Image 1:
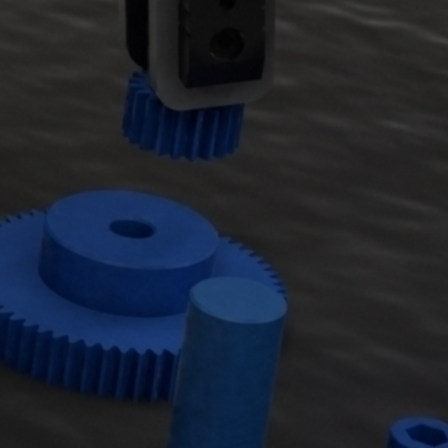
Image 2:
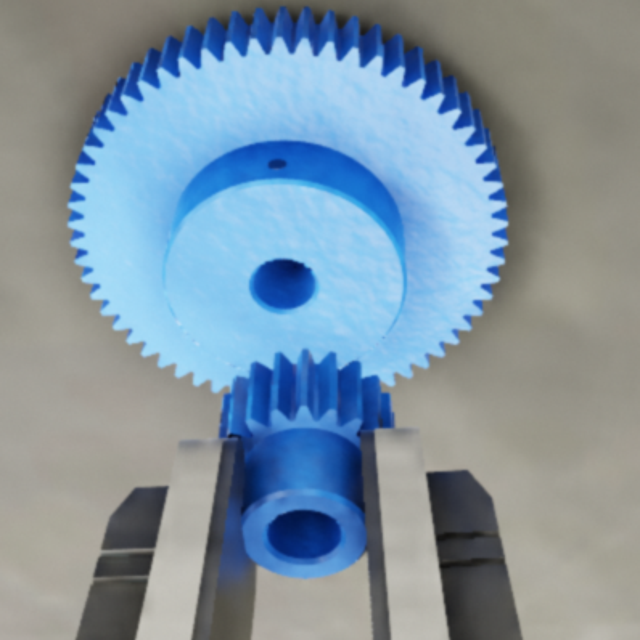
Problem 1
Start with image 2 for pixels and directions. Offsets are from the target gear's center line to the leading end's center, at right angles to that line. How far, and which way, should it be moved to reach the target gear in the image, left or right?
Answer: 4.1 mm left
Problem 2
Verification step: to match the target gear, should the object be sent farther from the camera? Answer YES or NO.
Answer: NO
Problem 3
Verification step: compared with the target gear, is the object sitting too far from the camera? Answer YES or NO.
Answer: YES
